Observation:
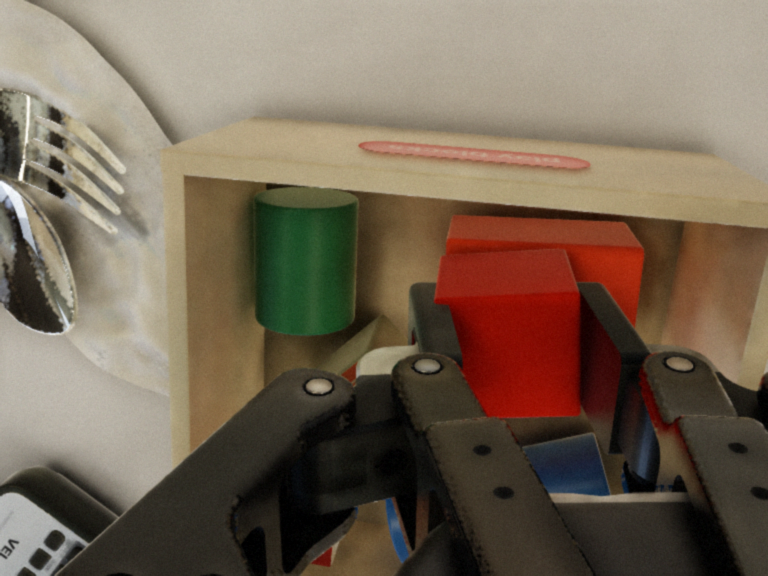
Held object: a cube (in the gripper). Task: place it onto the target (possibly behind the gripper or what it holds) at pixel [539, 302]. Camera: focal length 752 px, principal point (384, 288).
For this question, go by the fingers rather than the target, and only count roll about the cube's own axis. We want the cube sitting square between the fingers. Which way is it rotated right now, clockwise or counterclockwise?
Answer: Right now it's rotated counterclockwise, by 6°.
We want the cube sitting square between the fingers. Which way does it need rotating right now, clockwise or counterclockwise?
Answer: It needs rotating clockwise, by 6°.
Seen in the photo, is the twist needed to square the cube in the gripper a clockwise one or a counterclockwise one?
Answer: It's a clockwise twist.
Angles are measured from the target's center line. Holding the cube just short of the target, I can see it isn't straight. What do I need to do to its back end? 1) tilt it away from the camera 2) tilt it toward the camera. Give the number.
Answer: 2
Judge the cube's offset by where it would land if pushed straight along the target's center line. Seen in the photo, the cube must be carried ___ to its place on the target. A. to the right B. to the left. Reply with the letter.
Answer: A
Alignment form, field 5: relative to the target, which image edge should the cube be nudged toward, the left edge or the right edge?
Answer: Right edge
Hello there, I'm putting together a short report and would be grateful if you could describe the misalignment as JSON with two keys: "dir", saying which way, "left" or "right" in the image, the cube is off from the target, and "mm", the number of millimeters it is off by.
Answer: {"dir": "left", "mm": 9}
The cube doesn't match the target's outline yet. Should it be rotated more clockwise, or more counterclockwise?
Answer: It should be rotated more clockwise.
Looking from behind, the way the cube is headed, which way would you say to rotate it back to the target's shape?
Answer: Clockwise.
